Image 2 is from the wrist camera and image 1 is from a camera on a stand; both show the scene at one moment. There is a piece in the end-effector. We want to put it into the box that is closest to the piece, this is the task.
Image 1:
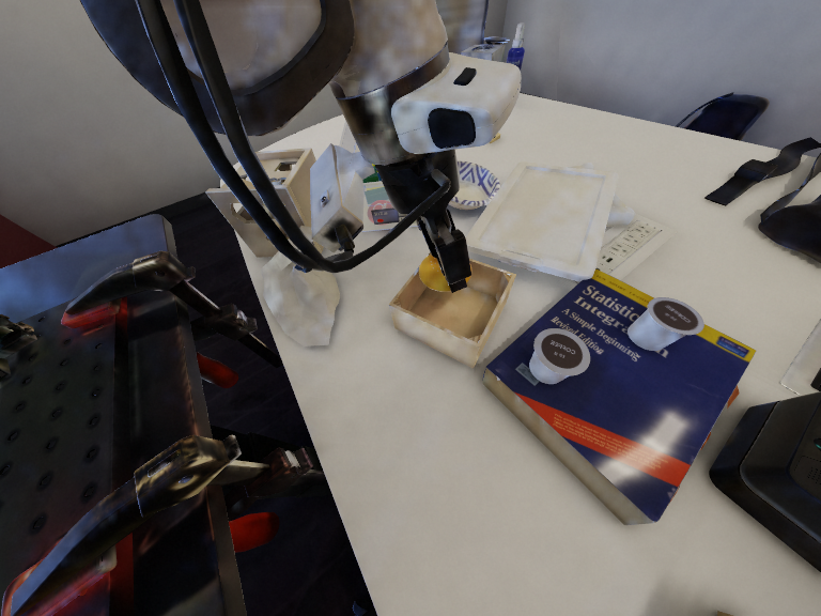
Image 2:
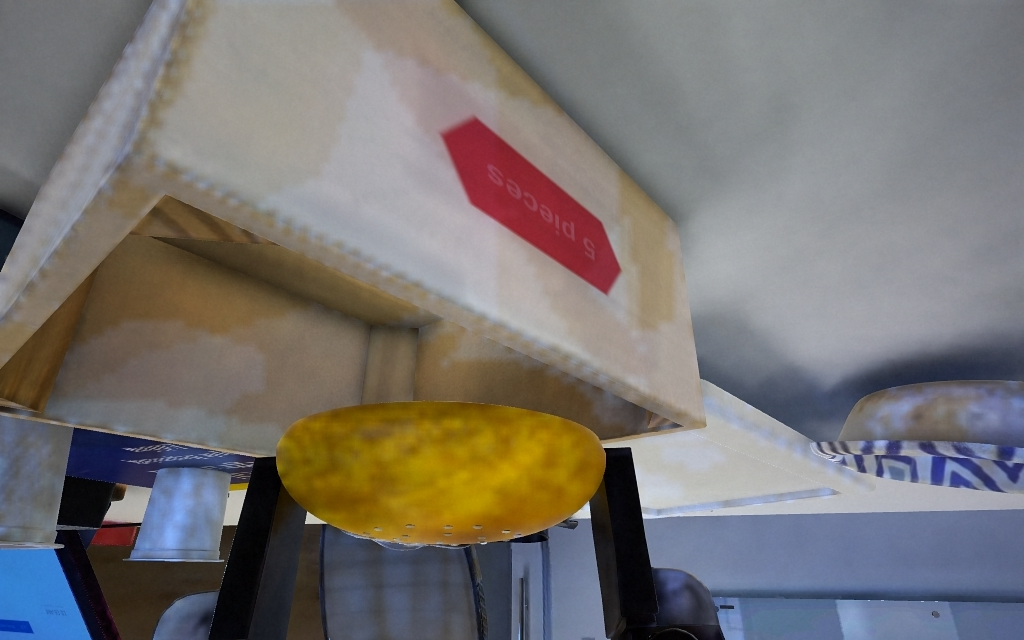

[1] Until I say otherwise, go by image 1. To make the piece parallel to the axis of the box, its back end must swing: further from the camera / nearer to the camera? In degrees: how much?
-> 0 deg
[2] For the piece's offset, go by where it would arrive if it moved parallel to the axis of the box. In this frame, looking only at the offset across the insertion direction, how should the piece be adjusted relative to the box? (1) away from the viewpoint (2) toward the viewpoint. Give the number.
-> 2
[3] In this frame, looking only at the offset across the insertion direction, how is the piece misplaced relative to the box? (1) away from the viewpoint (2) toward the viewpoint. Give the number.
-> 1
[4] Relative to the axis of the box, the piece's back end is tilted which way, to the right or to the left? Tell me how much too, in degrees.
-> Left, 1 deg
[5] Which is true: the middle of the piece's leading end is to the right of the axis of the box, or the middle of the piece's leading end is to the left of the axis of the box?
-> Left
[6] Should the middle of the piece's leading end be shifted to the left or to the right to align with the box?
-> Right
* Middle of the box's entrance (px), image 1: [453, 289]
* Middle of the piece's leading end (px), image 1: [444, 272]
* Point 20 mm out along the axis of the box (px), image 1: [454, 279]
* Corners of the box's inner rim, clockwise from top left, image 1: [435, 248], [512, 275], [477, 343], [392, 304]
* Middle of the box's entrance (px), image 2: [339, 415]
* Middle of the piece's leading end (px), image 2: [447, 443]
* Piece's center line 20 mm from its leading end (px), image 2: [442, 533]
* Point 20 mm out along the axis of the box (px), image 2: [326, 499]
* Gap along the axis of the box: 7 mm
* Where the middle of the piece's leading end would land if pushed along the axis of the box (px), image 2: [448, 414]
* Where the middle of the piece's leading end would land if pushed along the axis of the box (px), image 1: [444, 276]
